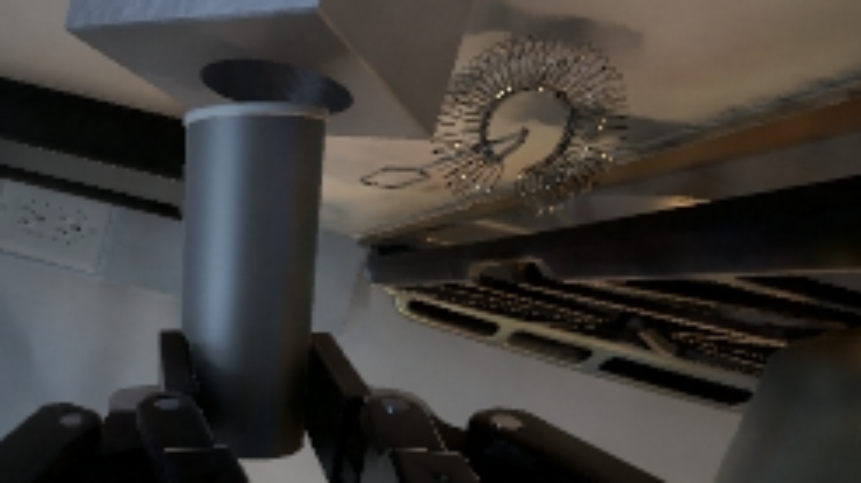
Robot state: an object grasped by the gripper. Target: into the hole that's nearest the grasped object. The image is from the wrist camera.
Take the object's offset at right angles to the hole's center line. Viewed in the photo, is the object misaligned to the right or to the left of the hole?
Left

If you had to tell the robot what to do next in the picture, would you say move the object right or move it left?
I'd say move it right.

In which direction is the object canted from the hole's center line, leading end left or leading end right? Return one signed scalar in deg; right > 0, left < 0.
-12

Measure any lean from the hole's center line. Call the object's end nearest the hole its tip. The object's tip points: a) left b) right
a

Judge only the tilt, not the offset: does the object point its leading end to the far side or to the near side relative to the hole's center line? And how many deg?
near side, 6 deg

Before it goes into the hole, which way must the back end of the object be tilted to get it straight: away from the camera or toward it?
The back end must be tilted 6° toward the camera.
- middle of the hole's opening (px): (274, 90)
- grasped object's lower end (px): (255, 114)
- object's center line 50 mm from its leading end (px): (244, 326)
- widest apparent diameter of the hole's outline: 155 px
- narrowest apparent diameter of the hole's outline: 50 px
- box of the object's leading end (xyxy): [184, 101, 328, 125]
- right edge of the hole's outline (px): (351, 105)
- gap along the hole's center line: 6.3 mm
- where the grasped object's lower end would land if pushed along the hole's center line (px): (262, 87)
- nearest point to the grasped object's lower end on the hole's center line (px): (267, 117)
